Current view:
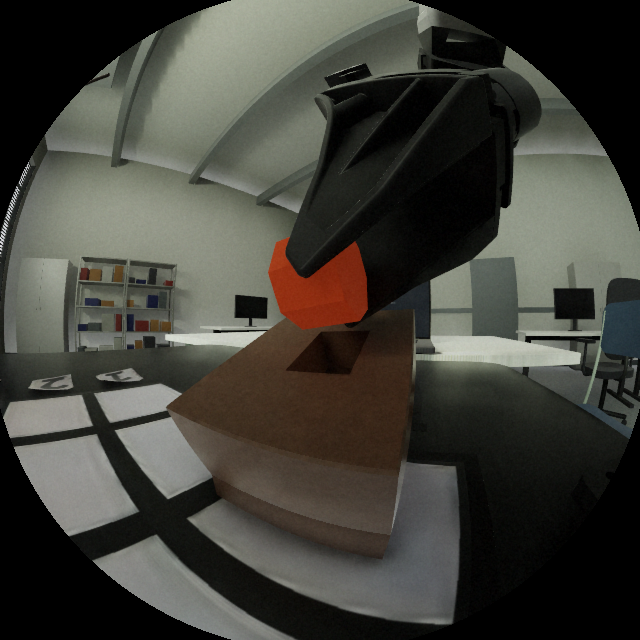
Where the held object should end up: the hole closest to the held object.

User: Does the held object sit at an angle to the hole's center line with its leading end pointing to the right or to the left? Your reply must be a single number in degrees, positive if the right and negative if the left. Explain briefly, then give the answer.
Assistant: Leading end at (336, 319)
10 mm back along its center line: (327, 290)
If it were straight, that would be at (330, 289)
The difference has a component of 2.9 px to the left
At about 3.14 px/mm, that's 2.9 / 3.14 = 0.9 mm
Its rear end leans asin(0.9 / 10) = 5° that way, so its leading end points to the right
Final answer: 5

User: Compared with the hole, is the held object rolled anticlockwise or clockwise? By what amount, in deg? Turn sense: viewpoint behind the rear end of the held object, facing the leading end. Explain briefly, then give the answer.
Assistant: Across its leading end, its midline runs from (309, 323) to (364, 314)
Matched to the hole, that would run from (310, 323) to (364, 314)
So it's rolled about 0°
Final answer: 0 deg

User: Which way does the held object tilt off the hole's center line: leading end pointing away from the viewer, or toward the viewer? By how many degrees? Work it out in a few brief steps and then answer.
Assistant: If it were straight, the held object would be seen about 71° from end-on
It's seen about 75° from end-on
Its rear end leans 75 - 71 = 4° away from the viewer, so its leading end points toward the viewer
Final answer: 4 deg toward
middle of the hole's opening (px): (332, 348)
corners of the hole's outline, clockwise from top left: (321, 331), (370, 330), (349, 374), (285, 370)
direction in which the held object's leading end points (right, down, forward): [0.27, 0.93, 0.24]
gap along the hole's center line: 10.5 mm
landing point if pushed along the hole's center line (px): (340, 347)
